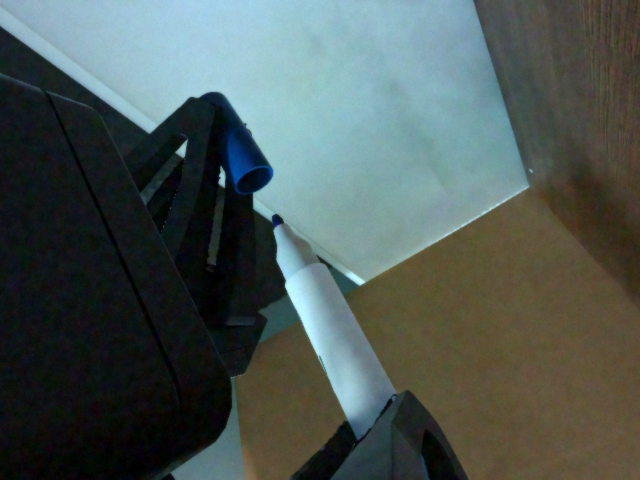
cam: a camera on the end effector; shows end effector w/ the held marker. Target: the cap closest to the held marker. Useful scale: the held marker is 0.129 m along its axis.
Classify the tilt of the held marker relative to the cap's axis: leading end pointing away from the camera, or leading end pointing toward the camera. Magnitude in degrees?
away, 7.5°

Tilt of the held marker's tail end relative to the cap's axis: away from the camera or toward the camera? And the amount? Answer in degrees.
toward, 7.5°

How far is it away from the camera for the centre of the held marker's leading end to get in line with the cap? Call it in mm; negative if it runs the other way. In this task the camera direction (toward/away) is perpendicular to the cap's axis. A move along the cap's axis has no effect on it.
-8

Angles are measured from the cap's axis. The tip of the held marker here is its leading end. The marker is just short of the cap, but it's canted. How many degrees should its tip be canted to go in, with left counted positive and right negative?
+3.1°

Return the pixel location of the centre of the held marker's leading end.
(274, 214)

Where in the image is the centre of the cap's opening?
(254, 180)

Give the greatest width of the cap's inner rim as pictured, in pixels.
38 px

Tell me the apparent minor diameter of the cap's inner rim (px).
20 px

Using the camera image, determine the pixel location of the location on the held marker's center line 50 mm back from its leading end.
(336, 335)

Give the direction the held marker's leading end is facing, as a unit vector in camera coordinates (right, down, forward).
[-0.43, -0.77, 0.46]

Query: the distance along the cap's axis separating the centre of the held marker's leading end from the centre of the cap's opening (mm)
12 mm

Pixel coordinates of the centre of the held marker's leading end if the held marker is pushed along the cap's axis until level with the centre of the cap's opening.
(259, 190)

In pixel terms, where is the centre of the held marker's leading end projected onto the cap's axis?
(269, 205)

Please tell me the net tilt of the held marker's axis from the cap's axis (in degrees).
8.2°

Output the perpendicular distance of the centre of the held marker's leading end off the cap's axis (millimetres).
8 mm
